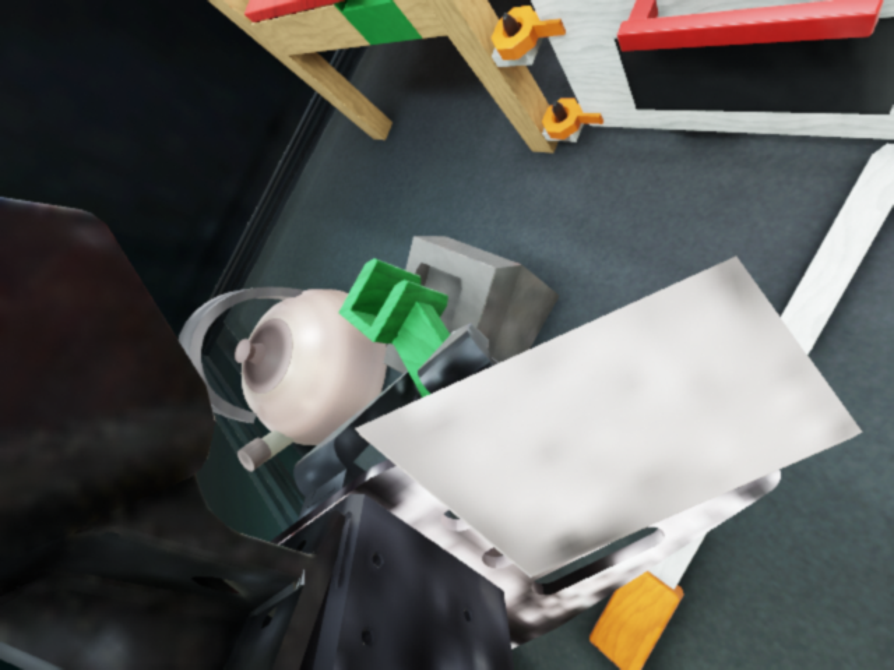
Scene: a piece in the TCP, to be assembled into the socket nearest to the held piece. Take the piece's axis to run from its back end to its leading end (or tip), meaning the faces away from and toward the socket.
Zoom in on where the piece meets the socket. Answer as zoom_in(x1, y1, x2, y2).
zoom_in(330, 220, 490, 380)
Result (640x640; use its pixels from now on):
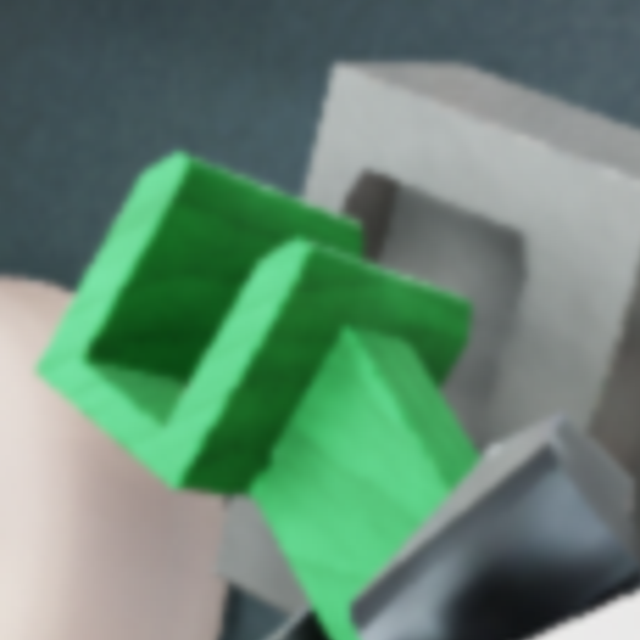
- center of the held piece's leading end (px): (358, 362)
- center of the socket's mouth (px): (410, 323)
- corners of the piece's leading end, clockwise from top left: (350, 218), (486, 313), (367, 510), (239, 409)
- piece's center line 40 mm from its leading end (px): (165, 314)
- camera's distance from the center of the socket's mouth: 23.3 cm
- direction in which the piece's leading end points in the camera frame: [0.45, 0.08, 0.89]
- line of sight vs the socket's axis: 32.8°
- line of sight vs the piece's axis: 31.0°
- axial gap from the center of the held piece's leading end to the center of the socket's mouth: 15.3 mm
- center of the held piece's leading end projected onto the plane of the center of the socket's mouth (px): (423, 347)
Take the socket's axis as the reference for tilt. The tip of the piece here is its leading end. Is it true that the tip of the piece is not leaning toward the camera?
Yes
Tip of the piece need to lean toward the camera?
Yes
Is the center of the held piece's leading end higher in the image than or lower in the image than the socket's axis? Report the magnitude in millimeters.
lower, 3.4 mm
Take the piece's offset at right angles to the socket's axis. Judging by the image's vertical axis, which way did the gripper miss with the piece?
Down
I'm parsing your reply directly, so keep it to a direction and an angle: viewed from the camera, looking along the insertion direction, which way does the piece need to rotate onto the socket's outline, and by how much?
counterclockwise 9.6°
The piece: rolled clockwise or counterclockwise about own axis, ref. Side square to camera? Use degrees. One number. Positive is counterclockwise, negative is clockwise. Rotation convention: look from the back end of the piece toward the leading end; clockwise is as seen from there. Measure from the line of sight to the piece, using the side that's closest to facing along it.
-19.6
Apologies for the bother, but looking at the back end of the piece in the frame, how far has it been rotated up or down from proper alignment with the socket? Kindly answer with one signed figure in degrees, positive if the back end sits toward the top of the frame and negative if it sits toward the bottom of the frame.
+13.9°
